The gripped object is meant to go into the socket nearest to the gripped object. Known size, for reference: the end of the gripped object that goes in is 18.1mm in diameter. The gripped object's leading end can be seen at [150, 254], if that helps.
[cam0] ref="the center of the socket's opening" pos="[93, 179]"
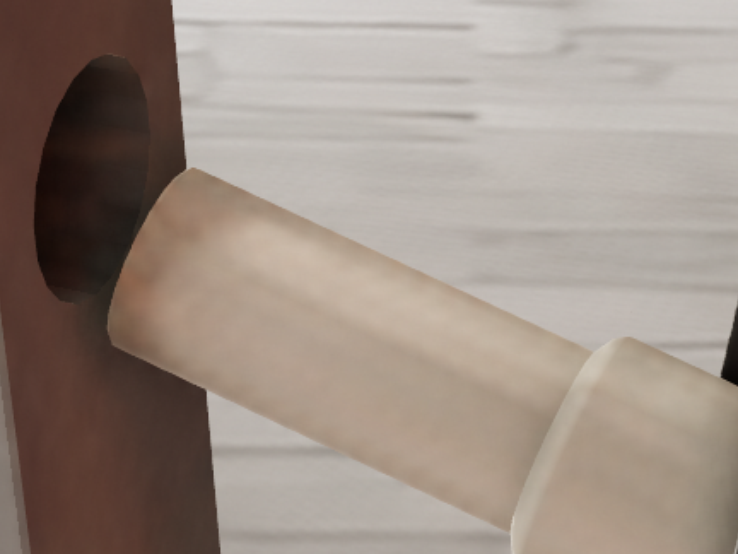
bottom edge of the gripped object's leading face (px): [110, 344]
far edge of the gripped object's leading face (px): [174, 254]
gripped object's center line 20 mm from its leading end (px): [374, 359]
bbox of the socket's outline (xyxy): [34, 55, 149, 303]
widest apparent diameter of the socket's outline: 252 px
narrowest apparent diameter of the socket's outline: 107 px
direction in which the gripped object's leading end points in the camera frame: [-0.89, -0.42, 0.16]
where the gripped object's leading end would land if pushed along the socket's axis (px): [110, 246]

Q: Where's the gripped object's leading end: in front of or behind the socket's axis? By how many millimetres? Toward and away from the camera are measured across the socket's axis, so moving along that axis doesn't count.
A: 5.5 mm behind

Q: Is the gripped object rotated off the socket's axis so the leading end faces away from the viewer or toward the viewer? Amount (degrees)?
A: 11 degrees toward

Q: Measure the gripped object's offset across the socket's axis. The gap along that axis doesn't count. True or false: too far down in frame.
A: True

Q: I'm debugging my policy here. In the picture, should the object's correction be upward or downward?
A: Upward
